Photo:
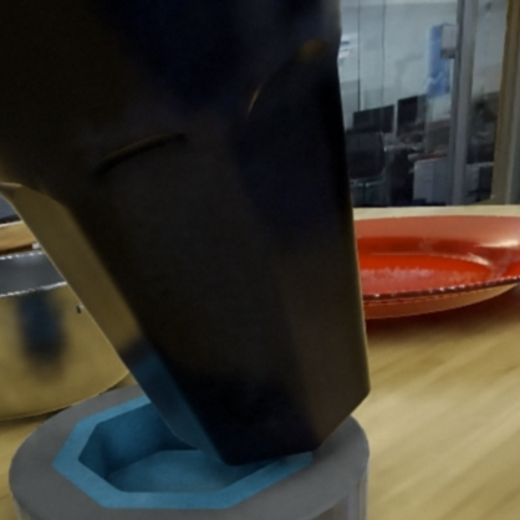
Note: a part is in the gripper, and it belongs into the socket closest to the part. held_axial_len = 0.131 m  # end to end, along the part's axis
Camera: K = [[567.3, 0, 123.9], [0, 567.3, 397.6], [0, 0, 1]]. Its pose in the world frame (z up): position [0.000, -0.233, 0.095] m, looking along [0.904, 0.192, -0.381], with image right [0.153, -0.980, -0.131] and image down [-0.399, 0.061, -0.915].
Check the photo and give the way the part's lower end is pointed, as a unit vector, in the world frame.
[0.30, -0.25, -0.92]
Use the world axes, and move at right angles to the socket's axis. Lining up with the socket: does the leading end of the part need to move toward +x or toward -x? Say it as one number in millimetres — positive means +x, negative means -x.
-4.4
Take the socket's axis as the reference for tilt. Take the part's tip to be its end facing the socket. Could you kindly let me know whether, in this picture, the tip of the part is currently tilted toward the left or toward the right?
The tip is tilted toward the right.
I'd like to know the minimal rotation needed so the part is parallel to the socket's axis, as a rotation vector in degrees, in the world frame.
[15, 18, 0]
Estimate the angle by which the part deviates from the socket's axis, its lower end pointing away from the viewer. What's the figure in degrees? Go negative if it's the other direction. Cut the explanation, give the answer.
18
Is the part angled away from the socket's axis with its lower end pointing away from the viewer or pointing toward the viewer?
Away
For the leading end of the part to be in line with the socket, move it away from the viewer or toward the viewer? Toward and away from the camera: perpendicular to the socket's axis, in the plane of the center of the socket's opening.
Toward
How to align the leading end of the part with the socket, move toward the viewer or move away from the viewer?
Toward
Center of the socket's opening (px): (180, 438)
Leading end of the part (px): (265, 391)
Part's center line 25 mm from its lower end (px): (237, 317)
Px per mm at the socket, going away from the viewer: 1.7
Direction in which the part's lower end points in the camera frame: [0.41, 0.70, 0.58]
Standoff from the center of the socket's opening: 10.6 mm
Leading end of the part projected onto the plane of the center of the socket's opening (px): (267, 427)
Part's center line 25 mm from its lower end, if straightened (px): (262, 299)
